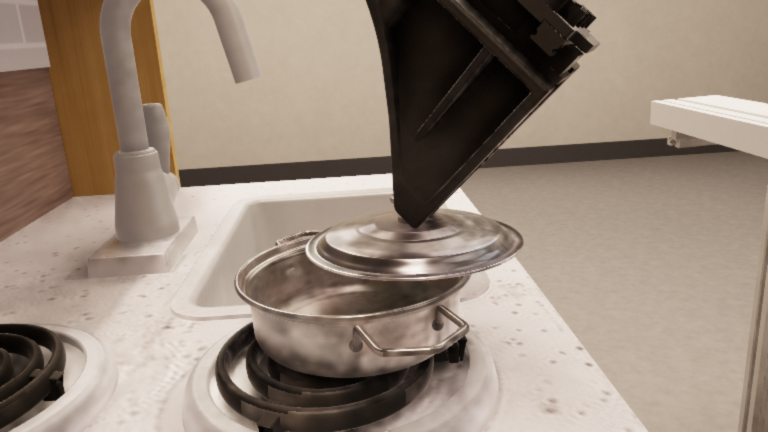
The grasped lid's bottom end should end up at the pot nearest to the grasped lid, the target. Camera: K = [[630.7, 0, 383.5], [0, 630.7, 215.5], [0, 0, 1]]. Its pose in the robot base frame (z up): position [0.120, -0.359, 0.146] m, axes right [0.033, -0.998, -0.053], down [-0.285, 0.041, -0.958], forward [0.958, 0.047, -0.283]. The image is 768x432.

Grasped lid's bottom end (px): (413, 242)
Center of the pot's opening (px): (353, 265)
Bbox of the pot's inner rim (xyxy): [239, 231, 465, 314]
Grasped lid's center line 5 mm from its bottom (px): (413, 231)
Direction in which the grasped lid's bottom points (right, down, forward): [0.05, 0.96, 0.26]
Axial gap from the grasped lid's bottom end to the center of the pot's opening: 8.4 mm
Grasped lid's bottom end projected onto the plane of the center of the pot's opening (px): (414, 261)
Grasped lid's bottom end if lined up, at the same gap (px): (352, 247)
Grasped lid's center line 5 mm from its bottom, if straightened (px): (413, 231)
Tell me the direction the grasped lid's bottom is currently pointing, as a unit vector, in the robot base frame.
[-0.02, 0.00, -1.00]
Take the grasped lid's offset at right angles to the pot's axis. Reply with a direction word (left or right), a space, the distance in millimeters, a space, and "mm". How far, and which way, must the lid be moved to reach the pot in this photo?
left 25.8 mm
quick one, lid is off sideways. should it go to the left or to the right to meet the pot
to the left
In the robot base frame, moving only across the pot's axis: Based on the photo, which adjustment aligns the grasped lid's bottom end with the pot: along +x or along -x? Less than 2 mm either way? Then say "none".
-x
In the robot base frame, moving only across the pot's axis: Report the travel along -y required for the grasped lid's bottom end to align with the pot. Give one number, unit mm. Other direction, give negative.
-25.7
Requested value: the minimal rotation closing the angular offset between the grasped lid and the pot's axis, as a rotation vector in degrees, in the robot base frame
[0, -1, 0]
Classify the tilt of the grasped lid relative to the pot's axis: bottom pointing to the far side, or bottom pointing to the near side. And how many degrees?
Near side, 1°
